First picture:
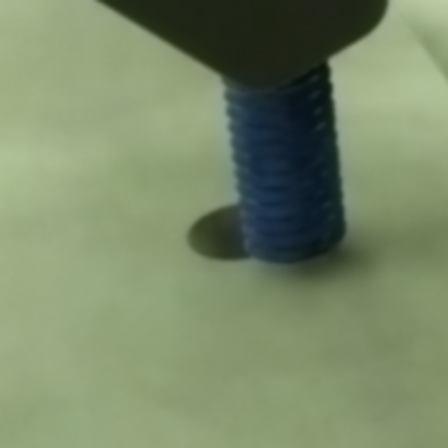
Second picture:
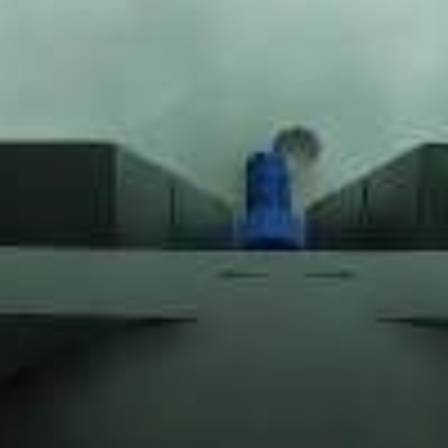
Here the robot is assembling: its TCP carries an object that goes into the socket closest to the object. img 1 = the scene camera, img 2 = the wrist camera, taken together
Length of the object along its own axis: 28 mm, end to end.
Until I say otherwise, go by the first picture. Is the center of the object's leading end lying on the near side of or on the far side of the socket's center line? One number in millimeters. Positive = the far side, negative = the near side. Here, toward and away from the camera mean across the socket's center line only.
-5.2
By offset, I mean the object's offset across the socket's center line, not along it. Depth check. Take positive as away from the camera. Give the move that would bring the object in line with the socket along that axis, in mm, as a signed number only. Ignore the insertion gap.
+5.2
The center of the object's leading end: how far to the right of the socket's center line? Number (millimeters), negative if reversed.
3.8
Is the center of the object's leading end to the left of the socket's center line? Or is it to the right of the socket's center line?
right
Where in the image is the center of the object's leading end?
(295, 237)
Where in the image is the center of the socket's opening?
(243, 229)
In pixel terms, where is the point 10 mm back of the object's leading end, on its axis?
(281, 119)
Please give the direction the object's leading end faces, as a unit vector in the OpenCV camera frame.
[0.16, 0.80, 0.58]
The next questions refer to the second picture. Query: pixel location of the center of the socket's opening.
(296, 149)
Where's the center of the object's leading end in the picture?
(266, 168)
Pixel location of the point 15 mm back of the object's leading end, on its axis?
(268, 218)
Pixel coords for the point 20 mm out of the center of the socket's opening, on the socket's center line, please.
(302, 213)
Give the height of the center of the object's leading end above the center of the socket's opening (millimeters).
1.5 mm
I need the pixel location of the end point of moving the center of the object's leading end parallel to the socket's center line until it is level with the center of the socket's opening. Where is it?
(266, 164)
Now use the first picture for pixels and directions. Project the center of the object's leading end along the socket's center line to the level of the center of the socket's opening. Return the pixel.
(297, 254)
